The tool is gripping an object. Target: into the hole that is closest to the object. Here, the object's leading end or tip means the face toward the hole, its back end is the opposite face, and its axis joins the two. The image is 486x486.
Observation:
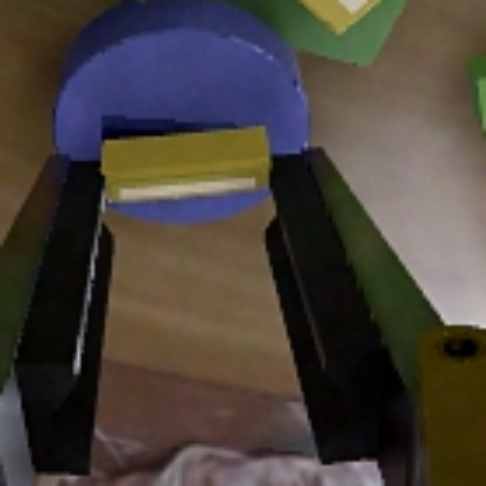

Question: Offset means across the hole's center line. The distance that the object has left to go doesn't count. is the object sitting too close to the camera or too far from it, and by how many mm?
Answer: too close to the camera, 2.2 mm

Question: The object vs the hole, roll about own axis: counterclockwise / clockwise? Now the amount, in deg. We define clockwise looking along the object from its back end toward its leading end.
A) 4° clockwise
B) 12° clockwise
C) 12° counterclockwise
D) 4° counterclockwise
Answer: C

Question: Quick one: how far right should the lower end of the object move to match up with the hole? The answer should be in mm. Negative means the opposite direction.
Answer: -0.8

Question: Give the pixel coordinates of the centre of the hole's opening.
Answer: x=181, y=137

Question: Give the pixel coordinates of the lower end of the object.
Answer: x=186, y=148

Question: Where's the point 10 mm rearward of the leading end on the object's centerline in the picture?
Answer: x=187, y=182

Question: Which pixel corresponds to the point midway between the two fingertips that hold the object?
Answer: x=188, y=204

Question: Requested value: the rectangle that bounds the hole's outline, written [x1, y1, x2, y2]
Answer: [100, 115, 263, 157]

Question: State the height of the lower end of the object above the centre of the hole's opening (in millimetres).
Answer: 6.1

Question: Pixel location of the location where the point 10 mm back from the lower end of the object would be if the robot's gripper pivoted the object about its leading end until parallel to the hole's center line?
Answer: x=187, y=183

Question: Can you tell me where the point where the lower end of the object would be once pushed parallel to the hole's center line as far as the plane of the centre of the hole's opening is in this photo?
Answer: x=185, y=129
